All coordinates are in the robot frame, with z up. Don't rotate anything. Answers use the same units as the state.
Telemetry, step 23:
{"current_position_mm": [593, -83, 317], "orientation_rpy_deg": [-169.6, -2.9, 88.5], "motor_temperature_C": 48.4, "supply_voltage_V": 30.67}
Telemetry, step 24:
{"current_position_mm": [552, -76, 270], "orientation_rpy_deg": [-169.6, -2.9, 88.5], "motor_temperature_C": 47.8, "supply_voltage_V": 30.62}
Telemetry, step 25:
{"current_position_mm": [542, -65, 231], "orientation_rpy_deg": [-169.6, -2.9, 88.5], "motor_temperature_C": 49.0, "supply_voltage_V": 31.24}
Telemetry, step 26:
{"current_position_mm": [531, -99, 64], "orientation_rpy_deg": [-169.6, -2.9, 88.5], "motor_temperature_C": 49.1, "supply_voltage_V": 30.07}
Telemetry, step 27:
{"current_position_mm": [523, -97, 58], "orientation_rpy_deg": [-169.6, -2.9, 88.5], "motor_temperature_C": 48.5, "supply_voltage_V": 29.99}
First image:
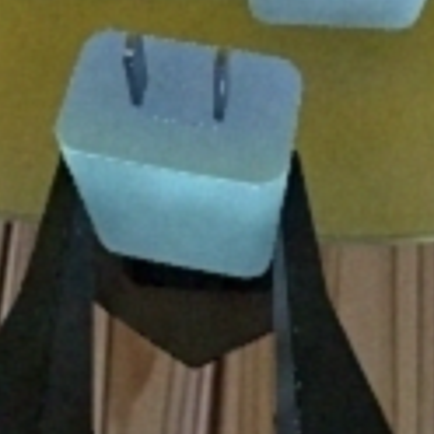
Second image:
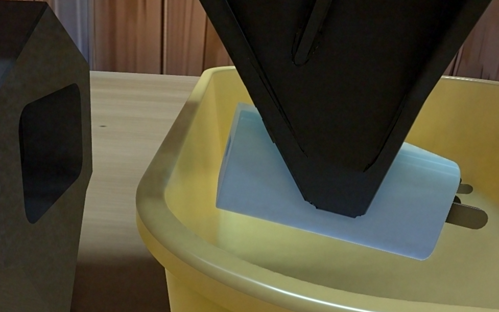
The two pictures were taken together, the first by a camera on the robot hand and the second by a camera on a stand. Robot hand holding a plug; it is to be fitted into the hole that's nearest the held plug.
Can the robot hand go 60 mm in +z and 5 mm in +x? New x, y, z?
[528, -97, 118]

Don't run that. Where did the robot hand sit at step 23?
[593, -83, 317]

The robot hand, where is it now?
[523, -97, 58]
